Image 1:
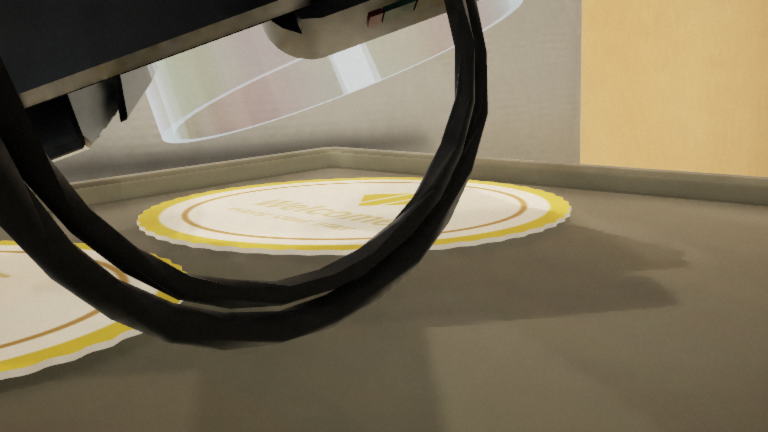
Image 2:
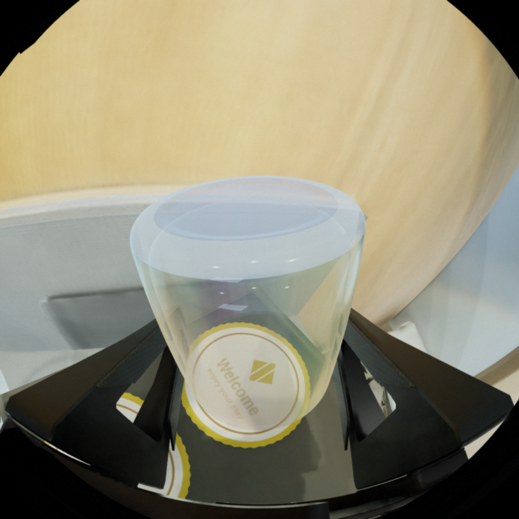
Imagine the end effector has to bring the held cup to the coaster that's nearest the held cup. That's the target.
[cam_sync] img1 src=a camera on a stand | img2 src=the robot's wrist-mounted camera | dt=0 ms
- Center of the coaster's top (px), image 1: [355, 206]
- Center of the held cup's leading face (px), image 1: [344, 72]
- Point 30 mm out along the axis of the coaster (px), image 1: [350, 43]
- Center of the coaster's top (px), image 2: [248, 380]
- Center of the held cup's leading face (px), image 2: [258, 361]
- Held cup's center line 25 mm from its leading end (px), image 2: [255, 330]
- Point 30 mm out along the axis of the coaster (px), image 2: [263, 364]
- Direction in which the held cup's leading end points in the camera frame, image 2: [0.04, 0.84, 0.54]
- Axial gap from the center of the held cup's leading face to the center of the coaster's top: 24.7 mm
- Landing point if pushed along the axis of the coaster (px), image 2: [246, 375]
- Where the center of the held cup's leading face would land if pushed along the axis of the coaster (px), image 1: [348, 203]

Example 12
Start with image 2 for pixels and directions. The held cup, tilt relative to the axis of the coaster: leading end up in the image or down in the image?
Down

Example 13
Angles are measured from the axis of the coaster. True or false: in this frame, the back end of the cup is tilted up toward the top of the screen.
True

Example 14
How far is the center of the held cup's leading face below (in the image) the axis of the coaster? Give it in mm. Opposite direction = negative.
-3.1

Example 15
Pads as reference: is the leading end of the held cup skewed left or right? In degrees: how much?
1° right

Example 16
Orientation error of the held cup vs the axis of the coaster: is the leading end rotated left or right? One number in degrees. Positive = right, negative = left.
19

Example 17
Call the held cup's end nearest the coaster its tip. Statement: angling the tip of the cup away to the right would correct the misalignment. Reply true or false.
false

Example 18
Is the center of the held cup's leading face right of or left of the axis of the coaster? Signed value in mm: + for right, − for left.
-0.9

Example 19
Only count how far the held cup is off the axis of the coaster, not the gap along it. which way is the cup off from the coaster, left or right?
left
